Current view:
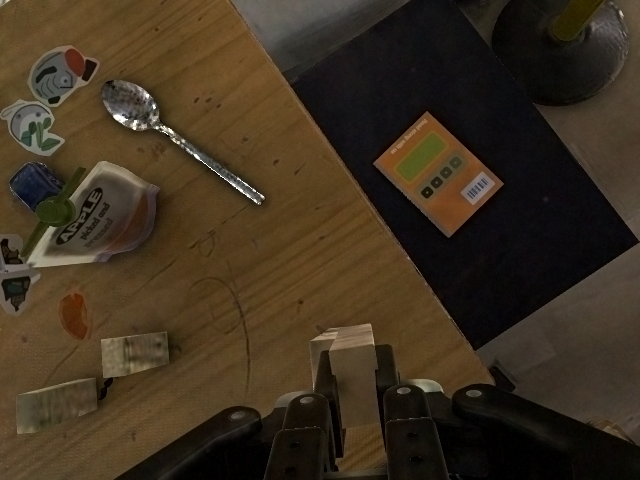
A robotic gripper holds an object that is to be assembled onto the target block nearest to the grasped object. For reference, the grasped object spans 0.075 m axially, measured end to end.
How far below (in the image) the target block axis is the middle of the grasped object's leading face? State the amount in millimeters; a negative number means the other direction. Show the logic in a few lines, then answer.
Leading end at (359, 352), target block at (326, 365)
Gap along the axis ≈ 8.8 mm
Pushed straight on, it lands at (359, 350)
Its miss has a component of 15.6 px up in the image
Scale that way ≈ 2.11 px/mm
Offset = 15.6 / 2.11 = 7.4 mm
Answer: -7.4
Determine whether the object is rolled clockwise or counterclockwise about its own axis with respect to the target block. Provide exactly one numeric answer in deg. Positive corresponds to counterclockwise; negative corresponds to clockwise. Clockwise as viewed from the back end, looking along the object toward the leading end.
+3
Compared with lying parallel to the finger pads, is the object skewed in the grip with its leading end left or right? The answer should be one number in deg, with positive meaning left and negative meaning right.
+1
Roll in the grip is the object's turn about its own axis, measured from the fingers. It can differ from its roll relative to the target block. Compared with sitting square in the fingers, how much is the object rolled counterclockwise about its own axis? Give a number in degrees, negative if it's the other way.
+3
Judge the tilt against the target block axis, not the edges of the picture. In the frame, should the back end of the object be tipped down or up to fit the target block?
up
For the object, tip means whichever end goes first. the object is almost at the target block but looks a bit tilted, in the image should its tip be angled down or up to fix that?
its tip should be angled down.
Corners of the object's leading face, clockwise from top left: (339, 328), (370, 323), (380, 376), (348, 381)
